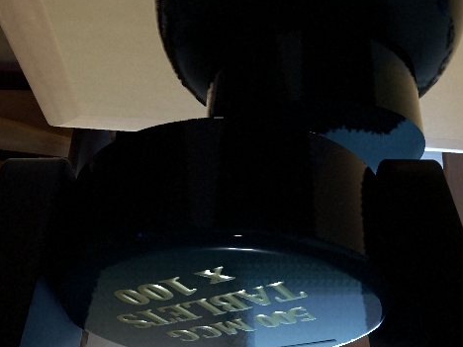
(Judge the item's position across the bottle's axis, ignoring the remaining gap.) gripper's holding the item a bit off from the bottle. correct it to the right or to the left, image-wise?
to the right
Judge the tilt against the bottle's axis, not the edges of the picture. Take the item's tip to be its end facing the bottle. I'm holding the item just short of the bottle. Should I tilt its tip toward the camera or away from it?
Toward the camera.
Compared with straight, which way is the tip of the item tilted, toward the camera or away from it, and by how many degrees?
Away from the camera, 10°
